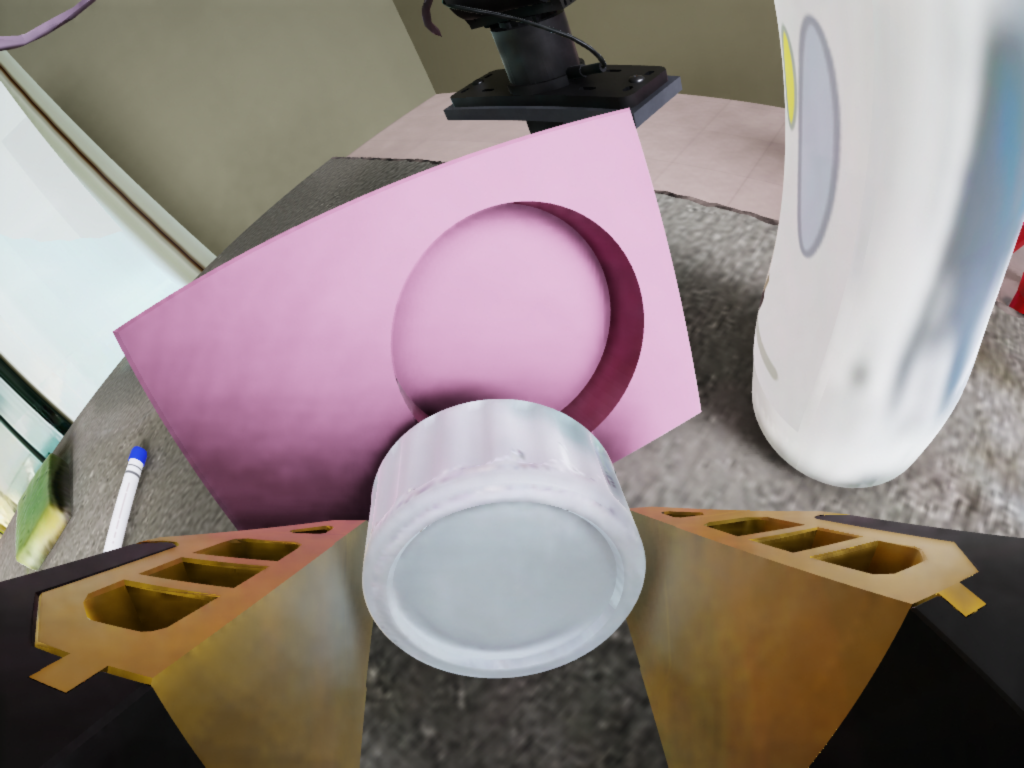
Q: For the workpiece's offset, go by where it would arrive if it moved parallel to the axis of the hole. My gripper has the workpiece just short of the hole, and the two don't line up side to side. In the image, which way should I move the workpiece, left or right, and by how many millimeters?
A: Right, 9.4 mm

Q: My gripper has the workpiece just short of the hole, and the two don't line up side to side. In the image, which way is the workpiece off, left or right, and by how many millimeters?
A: Left, 9.4 mm

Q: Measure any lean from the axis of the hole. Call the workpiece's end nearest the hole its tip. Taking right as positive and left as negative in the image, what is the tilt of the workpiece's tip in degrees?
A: 13.6°

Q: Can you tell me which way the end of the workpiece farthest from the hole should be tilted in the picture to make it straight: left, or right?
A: Right

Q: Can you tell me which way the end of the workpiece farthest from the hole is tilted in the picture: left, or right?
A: Left

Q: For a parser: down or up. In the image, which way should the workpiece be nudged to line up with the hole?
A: up

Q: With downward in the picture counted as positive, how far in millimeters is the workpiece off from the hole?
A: +29.6 mm

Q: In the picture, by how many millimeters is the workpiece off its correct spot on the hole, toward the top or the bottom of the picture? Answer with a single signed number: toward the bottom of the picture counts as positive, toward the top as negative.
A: +29.6 mm
